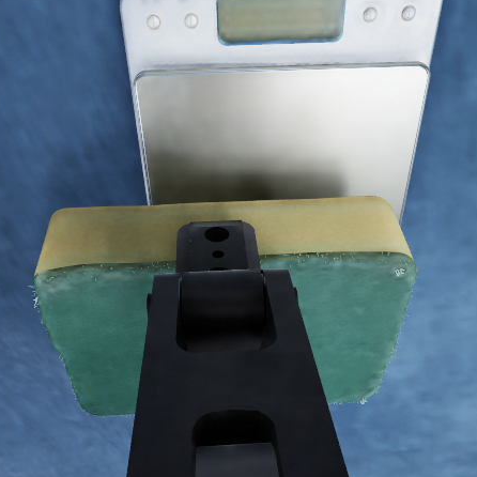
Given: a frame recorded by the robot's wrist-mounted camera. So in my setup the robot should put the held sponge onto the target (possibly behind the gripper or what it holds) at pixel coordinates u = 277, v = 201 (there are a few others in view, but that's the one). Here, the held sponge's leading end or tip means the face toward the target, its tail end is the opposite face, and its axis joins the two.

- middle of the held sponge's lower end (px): (226, 283)
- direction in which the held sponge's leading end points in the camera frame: [-0.05, -0.64, 0.77]
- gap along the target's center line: 28.9 mm
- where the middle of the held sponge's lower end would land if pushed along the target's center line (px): (227, 241)
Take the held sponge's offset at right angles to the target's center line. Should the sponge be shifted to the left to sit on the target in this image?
No
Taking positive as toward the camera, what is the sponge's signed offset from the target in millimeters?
-16.5 mm
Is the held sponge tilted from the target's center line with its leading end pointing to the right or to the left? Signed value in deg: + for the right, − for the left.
-3.2
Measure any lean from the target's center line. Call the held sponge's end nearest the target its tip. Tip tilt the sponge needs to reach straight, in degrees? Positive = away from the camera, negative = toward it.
+5.8°
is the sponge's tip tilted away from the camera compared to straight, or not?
no
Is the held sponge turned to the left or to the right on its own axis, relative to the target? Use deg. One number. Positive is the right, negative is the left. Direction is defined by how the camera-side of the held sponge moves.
1.1
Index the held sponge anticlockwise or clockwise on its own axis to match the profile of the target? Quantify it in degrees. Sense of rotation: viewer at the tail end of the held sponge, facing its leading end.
anticlockwise, 1.1 degrees
